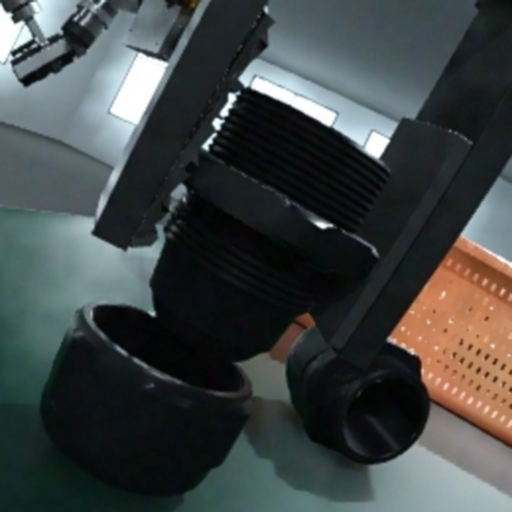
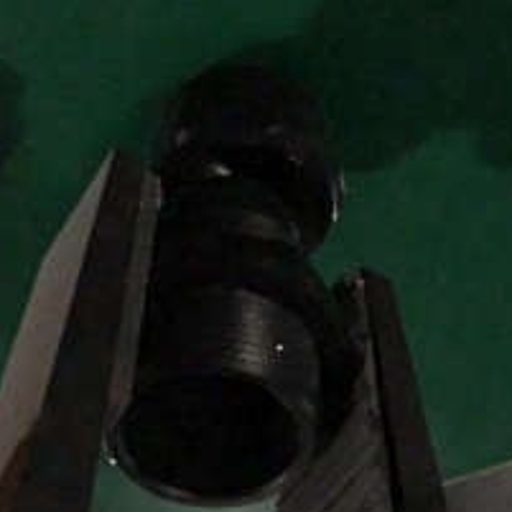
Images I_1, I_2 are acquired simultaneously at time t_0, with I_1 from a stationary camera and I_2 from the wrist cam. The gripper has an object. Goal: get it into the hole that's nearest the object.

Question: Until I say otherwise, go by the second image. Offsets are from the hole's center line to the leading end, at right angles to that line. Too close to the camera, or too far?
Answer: Too close.
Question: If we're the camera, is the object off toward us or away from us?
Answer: toward us
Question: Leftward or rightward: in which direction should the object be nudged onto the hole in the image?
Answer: Rightward
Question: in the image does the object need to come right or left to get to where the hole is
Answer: right
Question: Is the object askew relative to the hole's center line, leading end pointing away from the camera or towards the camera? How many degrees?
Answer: away, 4 degrees
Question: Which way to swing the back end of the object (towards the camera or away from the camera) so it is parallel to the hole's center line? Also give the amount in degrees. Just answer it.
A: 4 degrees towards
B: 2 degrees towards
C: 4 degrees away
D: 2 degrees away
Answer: C
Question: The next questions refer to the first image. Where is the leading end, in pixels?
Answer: [199, 333]
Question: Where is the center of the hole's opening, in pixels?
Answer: [169, 345]
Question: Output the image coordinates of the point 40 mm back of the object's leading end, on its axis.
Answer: [302, 153]
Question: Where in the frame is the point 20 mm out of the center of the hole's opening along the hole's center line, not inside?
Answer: [214, 256]
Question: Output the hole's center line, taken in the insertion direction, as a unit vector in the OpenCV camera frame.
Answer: [-0.44, 0.88, 0.19]
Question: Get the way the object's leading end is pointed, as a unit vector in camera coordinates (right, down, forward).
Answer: [-0.48, 0.85, 0.23]
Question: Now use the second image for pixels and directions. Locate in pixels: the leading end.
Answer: [225, 217]
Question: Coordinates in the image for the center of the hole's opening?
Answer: [240, 209]
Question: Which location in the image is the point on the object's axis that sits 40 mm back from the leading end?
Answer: [212, 405]
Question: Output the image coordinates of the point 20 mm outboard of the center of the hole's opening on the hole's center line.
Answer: [237, 293]
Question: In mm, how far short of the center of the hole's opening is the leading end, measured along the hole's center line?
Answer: 5.3 mm
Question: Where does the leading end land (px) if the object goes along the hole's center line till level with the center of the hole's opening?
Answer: [227, 196]
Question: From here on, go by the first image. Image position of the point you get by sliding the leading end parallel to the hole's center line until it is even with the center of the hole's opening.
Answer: [188, 356]
